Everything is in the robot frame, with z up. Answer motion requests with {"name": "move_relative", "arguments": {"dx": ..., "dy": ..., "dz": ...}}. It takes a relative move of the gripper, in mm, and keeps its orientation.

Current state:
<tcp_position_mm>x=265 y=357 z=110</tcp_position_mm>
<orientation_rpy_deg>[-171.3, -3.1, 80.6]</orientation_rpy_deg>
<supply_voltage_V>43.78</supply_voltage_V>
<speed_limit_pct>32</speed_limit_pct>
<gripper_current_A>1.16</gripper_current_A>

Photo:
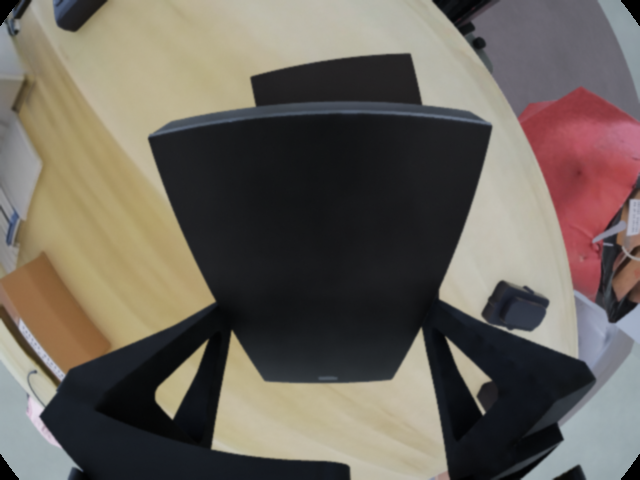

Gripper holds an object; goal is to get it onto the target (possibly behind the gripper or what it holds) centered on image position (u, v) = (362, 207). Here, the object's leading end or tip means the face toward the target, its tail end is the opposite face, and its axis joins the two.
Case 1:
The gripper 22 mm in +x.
{"name": "move_relative", "arguments": {"dx": 22, "dy": 0, "dz": 0}}
